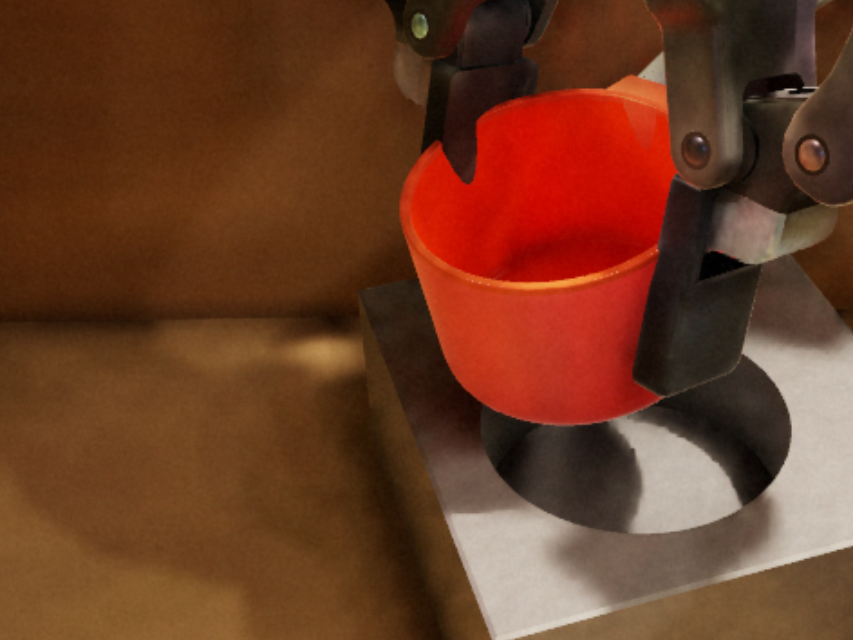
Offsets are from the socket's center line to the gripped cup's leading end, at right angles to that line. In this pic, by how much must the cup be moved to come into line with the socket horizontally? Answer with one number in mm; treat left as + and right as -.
-9.5 mm
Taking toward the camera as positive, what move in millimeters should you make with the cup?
12.9 mm
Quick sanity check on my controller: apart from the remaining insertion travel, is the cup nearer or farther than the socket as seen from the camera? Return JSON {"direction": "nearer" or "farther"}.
{"direction": "farther"}
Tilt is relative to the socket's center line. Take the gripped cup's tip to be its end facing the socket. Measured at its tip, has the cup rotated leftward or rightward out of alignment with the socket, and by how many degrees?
Rightward, 7.9°
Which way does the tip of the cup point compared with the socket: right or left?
Right
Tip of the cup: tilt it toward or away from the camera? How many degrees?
Toward, 5.4°
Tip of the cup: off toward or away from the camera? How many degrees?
Away, 5.4°
